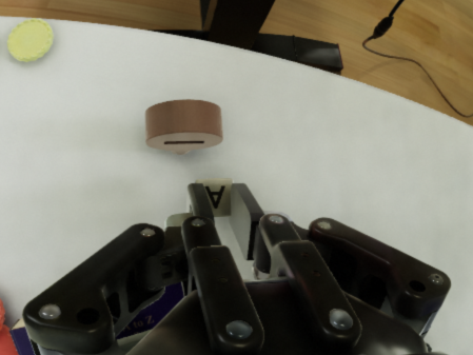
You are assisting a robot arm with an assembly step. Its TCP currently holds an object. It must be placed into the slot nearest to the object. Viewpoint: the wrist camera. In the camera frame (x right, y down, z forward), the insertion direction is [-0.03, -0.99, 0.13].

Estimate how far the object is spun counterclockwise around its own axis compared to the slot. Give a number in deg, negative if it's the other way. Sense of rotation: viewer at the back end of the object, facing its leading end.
1
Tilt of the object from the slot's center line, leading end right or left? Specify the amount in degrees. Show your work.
Leading end at (214, 178)
10 mm back along its center line: (214, 198)
If it were straight, that would be at (215, 198)
The difference has a component of 0.2 px left
At about 1.99 px/mm, that's 0.2 / 1.99 = 0.1 mm
Its back end leans asin(0.1 / 10) = 1° that way, so its leading end points right
=> right, 1 degree
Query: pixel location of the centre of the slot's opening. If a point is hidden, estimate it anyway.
(184, 142)
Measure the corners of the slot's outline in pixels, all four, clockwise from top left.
(164, 141), (205, 140), (203, 143), (164, 144)
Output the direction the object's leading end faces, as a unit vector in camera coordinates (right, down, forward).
[-0.02, -0.99, 0.14]
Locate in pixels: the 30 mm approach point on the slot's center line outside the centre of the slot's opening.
(186, 202)
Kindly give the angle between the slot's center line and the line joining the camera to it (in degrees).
77 degrees
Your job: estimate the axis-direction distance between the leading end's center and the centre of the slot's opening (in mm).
18.1 mm
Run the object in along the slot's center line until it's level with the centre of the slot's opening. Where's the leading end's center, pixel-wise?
(212, 143)
